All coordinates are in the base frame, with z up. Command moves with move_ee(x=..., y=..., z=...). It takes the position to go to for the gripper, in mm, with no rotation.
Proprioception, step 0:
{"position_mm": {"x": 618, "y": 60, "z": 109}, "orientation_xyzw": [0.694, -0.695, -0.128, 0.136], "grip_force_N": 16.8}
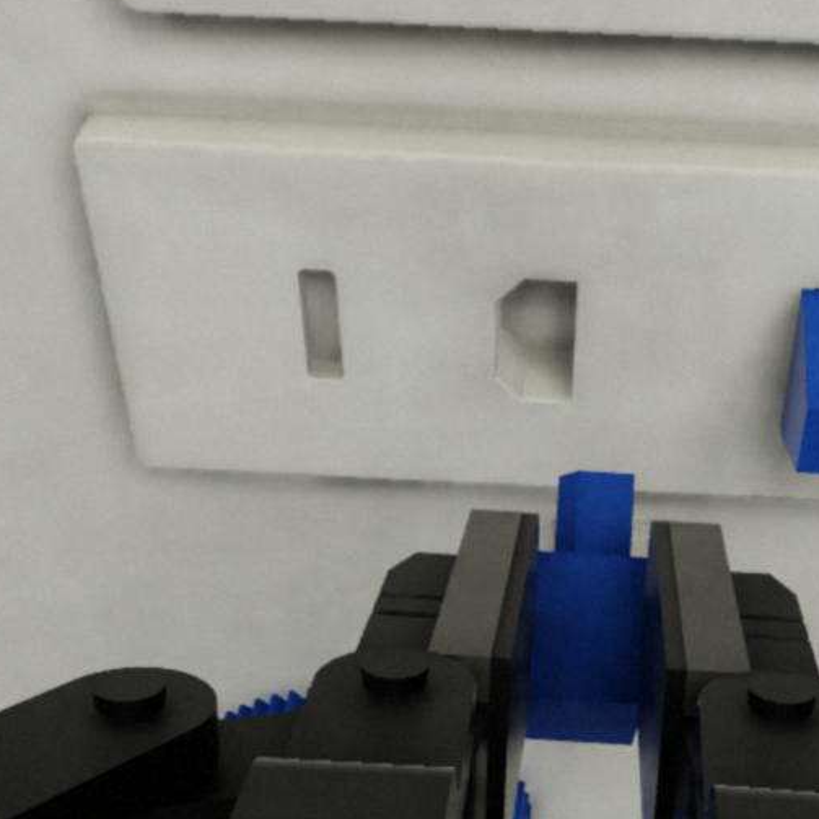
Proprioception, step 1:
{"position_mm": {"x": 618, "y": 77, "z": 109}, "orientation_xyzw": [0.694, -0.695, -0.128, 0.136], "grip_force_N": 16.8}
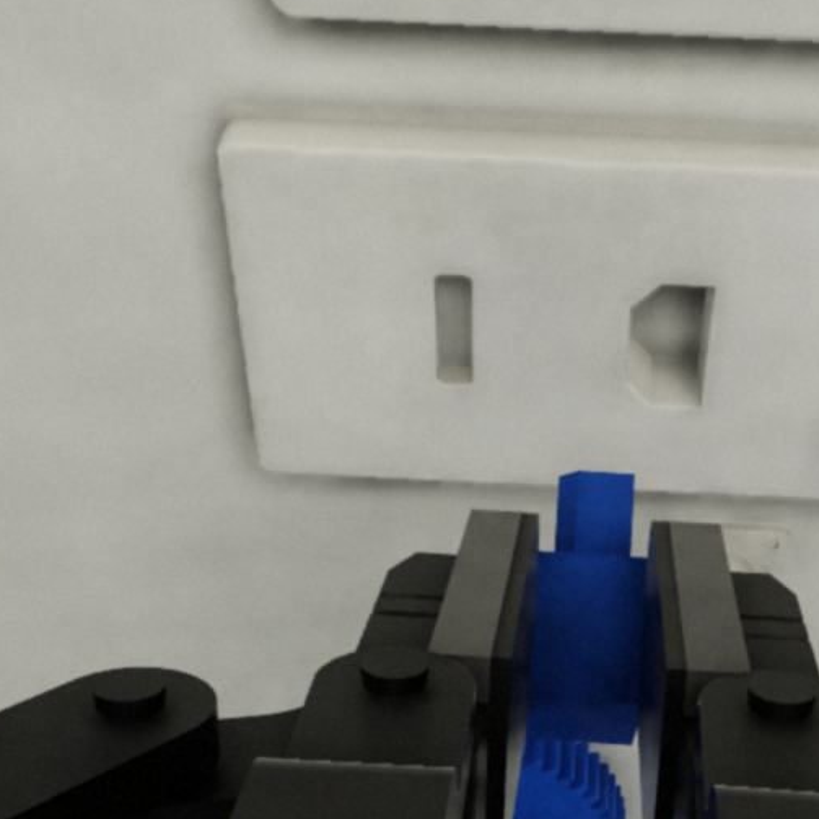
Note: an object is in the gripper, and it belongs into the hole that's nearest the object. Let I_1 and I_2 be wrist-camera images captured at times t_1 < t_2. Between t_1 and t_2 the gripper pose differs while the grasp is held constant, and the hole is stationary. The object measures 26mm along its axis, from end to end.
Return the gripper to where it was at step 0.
move_ee(x=618, y=60, z=109)
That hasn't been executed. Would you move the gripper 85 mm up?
move_ee(x=618, y=77, z=194)
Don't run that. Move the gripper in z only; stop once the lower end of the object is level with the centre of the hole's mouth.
move_ee(x=618, y=77, z=79)
